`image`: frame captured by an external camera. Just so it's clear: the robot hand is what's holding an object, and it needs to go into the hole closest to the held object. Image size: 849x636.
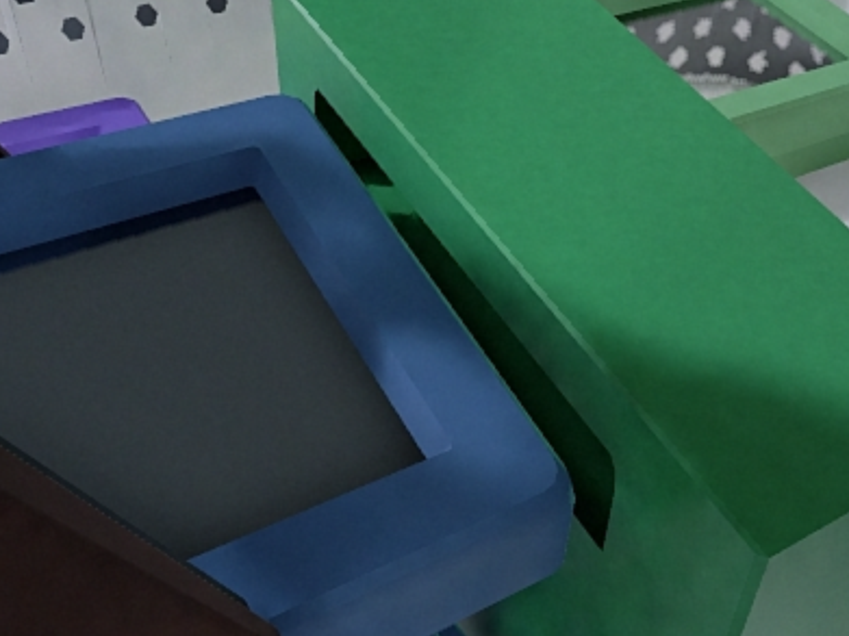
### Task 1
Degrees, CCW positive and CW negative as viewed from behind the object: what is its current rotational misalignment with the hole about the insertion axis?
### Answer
-2°
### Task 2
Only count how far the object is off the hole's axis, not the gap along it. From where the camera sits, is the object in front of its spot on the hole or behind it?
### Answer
in front
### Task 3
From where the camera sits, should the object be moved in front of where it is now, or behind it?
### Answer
behind
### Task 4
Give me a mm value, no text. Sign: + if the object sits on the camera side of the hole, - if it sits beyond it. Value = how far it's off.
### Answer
2.7
